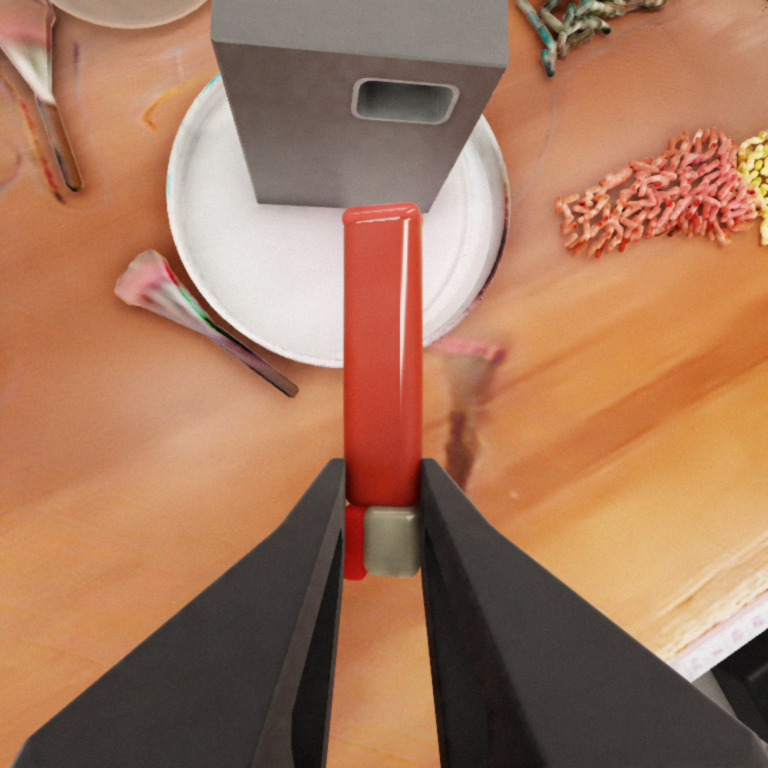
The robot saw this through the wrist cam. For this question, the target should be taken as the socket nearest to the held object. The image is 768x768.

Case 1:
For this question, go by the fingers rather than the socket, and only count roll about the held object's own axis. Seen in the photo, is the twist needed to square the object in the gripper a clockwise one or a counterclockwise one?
It's a clockwise twist.
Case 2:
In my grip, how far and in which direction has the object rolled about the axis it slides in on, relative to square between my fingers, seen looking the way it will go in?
15° counterclockwise
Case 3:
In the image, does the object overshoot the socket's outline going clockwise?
No.
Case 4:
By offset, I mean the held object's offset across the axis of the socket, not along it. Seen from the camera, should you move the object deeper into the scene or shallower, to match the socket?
Deeper
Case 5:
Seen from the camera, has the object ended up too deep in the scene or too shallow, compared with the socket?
Too shallow
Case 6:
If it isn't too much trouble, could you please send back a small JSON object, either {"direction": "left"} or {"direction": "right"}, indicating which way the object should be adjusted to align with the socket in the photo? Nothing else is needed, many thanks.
{"direction": "right"}
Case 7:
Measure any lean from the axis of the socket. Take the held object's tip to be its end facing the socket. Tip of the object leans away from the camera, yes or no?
No
